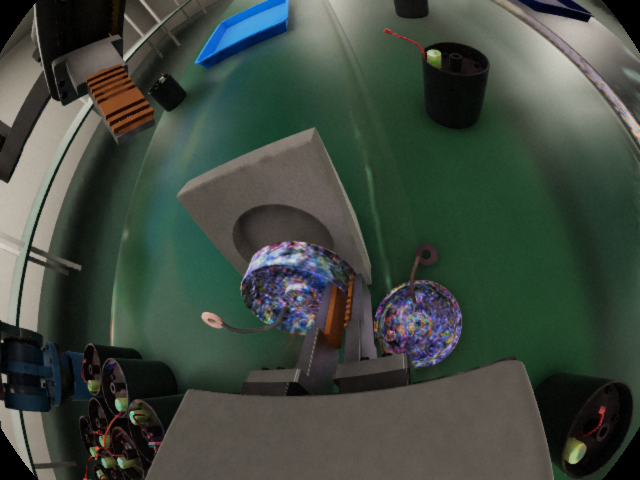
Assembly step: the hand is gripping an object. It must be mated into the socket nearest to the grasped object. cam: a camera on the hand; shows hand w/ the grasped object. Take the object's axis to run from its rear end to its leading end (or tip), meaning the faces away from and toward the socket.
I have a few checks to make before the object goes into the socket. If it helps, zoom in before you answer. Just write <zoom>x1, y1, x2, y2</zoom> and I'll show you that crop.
<zoom>180, 140, 450, 410</zoom>
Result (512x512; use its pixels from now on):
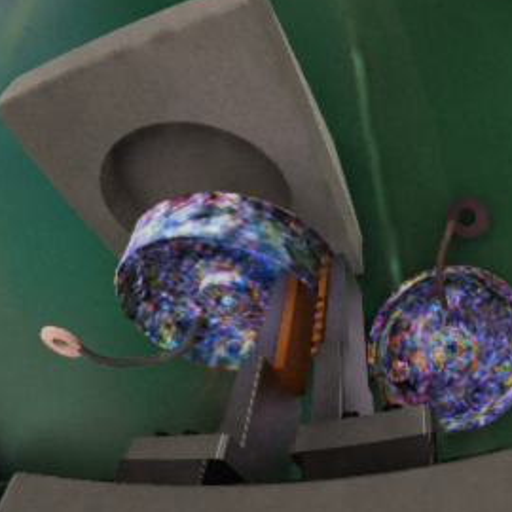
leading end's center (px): (233, 270)
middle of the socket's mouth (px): (193, 201)
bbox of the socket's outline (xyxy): [99, 122, 292, 262]
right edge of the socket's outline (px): (289, 222)
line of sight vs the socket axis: 47°
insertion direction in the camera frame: [0.08, -0.70, 0.71]
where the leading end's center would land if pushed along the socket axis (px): (244, 201)
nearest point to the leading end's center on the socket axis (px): (176, 269)
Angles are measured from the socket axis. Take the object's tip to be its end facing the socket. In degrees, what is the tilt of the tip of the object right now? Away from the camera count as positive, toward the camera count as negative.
+4°
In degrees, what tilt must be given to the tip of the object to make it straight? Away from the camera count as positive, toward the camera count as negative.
-4°
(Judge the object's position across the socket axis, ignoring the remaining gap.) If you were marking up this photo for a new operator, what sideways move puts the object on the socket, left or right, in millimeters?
Left, 19.9 mm
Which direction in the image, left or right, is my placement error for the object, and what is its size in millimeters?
Right, 19.9 mm
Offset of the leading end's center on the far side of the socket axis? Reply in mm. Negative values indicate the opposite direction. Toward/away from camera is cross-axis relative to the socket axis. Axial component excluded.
-6.3
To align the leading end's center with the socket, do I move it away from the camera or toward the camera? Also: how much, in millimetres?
6.3 mm away
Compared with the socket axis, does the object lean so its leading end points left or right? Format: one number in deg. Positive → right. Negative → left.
5
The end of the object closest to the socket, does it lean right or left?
It leans right.
